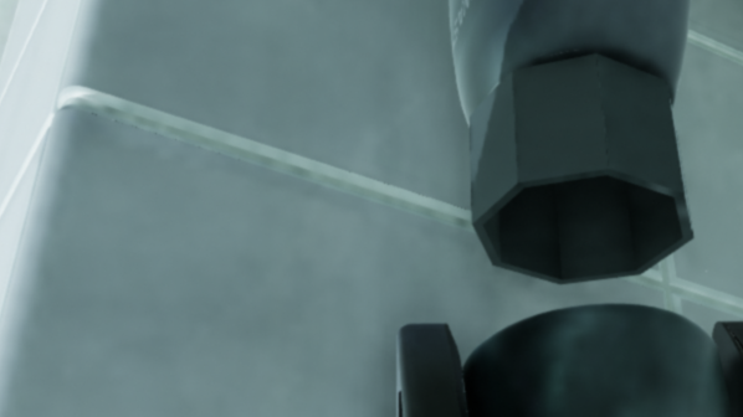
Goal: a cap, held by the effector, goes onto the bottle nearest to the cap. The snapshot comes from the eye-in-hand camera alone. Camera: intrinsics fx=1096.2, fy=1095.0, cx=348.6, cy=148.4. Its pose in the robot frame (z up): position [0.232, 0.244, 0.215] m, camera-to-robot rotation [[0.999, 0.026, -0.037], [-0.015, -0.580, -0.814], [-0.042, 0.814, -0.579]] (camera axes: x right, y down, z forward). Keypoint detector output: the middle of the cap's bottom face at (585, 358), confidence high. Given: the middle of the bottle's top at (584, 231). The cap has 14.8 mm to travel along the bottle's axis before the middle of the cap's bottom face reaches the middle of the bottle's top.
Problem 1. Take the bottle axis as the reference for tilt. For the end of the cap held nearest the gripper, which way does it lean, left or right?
right
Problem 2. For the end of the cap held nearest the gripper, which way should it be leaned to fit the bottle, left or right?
left
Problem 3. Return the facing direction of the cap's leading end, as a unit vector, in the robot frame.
[-0.06, -0.01, -1.00]
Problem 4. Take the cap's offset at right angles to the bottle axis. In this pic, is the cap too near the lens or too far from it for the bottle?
Too far
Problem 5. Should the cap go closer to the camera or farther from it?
Closer
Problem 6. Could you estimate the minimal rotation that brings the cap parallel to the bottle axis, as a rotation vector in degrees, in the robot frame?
[1, -3, 0]
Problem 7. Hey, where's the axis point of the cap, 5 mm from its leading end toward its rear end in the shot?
(590, 391)
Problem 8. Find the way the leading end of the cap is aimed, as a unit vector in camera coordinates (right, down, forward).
[-0.01, -0.81, 0.59]
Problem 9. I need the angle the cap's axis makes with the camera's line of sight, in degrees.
65.3
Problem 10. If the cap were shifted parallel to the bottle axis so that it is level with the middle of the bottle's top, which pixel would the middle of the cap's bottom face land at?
(577, 267)
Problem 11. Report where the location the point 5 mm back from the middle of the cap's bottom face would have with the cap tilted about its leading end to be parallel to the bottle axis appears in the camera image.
(588, 391)
